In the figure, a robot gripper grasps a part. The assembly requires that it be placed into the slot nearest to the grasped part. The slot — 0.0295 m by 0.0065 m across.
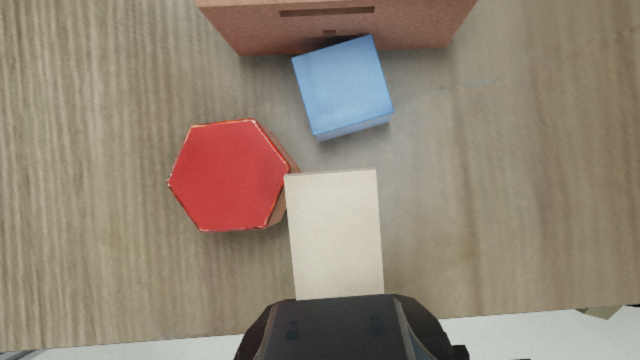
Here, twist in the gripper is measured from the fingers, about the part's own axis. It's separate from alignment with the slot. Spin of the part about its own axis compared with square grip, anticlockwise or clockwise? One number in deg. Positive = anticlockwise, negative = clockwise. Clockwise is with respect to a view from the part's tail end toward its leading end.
0.1

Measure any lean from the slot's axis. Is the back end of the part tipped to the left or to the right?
right

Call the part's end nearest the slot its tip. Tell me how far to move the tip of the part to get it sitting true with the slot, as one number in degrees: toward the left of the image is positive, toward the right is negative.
-3.3°

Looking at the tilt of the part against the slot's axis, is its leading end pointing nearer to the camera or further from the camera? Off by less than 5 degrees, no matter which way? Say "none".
Nearer

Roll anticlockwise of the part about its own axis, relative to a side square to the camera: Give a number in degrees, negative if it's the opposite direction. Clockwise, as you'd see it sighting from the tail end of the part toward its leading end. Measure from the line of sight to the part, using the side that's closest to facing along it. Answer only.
2.1
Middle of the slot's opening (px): (326, 11)
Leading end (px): (329, 171)
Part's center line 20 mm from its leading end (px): (335, 231)
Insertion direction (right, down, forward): [-0.03, -1.00, 0.02]
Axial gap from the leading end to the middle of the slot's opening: 50 mm
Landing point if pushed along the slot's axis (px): (325, 12)
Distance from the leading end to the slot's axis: 1 mm
